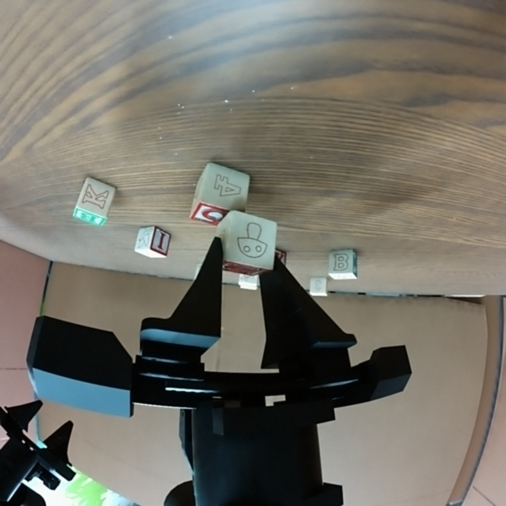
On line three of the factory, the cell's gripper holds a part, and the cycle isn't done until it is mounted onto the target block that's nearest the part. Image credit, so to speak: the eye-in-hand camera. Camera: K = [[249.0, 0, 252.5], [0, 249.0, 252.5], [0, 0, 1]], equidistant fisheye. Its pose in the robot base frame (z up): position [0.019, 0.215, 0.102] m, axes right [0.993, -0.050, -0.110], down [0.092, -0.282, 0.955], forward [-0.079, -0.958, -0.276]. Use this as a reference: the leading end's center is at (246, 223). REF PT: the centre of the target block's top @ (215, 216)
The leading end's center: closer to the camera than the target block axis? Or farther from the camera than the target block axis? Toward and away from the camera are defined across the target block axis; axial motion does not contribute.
closer

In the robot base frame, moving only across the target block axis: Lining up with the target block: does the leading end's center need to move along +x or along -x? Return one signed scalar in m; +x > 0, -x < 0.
-0.0206

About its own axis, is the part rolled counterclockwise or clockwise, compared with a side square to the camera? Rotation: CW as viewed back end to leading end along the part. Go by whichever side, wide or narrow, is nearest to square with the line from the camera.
clockwise

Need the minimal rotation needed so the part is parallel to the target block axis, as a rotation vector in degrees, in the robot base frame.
[-1, 0, 0]

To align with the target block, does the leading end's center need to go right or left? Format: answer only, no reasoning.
left

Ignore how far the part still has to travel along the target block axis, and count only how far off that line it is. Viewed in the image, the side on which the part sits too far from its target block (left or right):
Right

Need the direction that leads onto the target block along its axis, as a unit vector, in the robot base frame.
[0.00, 0.00, -1.00]

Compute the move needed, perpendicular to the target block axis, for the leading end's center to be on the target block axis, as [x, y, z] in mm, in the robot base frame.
[-20.6, -0.7, 0.0]

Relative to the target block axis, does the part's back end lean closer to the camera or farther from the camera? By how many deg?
farther, 1°

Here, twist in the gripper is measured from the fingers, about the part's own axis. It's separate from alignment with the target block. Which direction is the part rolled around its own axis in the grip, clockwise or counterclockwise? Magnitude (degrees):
0°

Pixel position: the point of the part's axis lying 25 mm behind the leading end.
(241, 261)

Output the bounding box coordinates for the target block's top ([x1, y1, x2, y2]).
[188, 201, 245, 229]

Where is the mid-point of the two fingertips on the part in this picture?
(244, 246)

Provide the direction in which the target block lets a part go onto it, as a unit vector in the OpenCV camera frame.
[0.11, -0.95, 0.28]

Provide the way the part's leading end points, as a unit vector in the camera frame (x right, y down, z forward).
[0.11, -0.96, 0.26]

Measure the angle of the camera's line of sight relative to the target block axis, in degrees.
67°

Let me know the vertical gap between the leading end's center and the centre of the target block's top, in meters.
0.0031 m

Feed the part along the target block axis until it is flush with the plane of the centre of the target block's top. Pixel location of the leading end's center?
(246, 218)

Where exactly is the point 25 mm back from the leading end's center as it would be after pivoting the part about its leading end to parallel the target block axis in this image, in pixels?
(241, 261)

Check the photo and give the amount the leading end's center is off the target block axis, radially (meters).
0.0206 m
